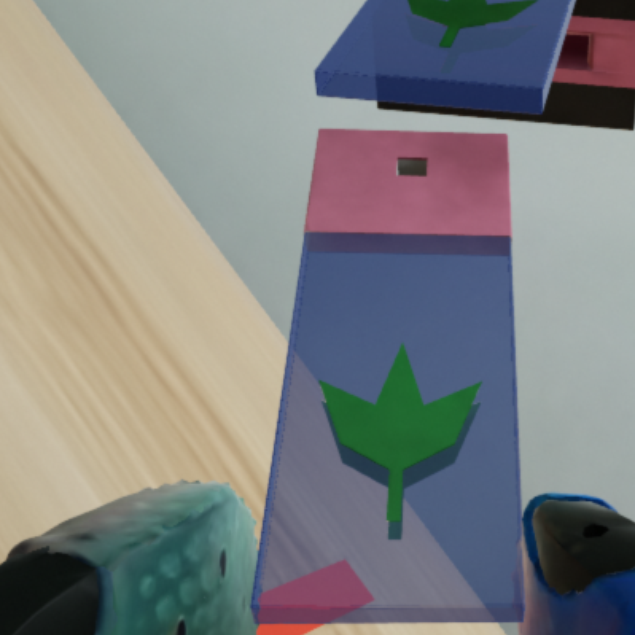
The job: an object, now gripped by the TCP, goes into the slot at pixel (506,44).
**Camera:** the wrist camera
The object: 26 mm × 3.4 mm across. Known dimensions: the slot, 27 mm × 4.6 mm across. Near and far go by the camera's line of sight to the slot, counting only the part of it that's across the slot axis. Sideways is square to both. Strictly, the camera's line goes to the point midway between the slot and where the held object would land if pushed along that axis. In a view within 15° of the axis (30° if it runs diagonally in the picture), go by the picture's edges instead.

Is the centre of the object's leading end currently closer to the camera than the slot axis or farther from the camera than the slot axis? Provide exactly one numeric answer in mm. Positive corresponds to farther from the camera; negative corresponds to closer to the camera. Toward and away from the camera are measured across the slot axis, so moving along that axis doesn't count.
+4
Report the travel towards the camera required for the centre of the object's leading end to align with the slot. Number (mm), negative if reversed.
+4
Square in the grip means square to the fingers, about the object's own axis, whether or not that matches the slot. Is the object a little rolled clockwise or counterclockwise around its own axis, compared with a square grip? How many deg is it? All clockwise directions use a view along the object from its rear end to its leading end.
1° clockwise
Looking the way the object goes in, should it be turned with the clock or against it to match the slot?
Against it
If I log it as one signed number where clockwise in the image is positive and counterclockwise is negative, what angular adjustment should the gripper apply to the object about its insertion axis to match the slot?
-2°
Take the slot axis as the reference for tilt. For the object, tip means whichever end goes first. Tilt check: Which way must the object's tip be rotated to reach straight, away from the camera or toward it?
The tip must be rotated 5° away from the camera.
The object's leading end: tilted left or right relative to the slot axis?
left
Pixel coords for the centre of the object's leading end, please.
[414, 140]
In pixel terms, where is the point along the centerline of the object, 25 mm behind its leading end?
[408, 259]
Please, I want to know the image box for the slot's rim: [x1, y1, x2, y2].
[424, 24, 590, 66]
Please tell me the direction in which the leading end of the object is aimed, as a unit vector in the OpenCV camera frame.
[-0.05, -0.75, 0.66]
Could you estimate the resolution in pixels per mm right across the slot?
6.3
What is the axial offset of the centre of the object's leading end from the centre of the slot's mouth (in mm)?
35
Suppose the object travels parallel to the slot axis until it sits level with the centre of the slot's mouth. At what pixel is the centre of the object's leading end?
[461, 49]
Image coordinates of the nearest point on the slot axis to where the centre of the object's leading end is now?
[466, 134]
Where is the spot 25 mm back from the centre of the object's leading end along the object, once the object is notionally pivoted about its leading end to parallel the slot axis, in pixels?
[368, 226]
